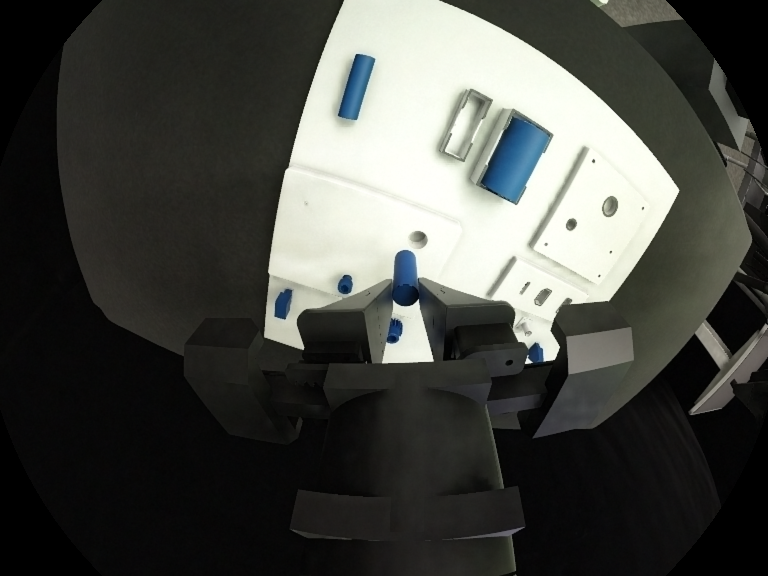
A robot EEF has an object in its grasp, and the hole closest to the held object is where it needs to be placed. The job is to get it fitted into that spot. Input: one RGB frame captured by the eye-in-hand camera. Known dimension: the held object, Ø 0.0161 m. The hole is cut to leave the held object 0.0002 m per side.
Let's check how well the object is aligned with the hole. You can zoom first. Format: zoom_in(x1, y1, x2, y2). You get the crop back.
zoom_in(350, 220, 460, 330)
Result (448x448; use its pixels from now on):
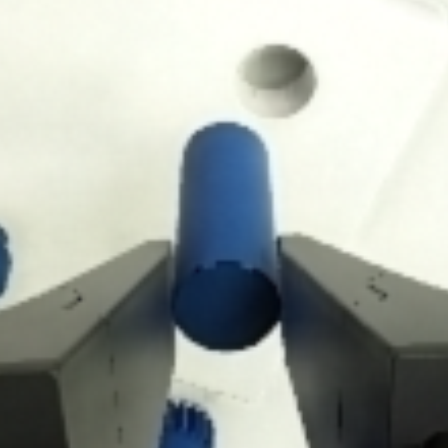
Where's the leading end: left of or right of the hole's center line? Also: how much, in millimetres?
Left, 11 mm
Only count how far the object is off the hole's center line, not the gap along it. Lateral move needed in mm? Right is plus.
11 mm
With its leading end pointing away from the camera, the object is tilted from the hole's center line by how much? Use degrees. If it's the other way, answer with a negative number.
+4
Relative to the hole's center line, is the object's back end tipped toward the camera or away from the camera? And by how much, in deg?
Toward, 4°
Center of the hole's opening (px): (274, 82)
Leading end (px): (225, 160)
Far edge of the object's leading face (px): (229, 199)
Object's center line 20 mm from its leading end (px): (225, 213)
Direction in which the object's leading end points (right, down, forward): [0.06, -0.53, 0.85]
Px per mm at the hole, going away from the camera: 4.4
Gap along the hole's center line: 26 mm
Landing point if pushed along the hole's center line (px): (222, 96)
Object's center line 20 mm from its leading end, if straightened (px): (227, 219)
